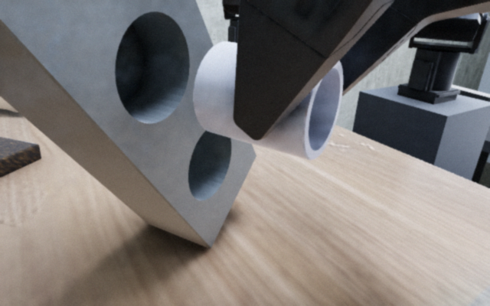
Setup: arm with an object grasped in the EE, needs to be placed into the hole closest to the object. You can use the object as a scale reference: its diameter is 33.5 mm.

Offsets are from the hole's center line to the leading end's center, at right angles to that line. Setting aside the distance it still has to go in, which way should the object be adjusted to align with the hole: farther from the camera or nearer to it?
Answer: Nearer
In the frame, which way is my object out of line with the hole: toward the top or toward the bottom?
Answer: bottom
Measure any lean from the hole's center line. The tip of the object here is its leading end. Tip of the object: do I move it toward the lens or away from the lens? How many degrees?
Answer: Toward the lens, 3.1°
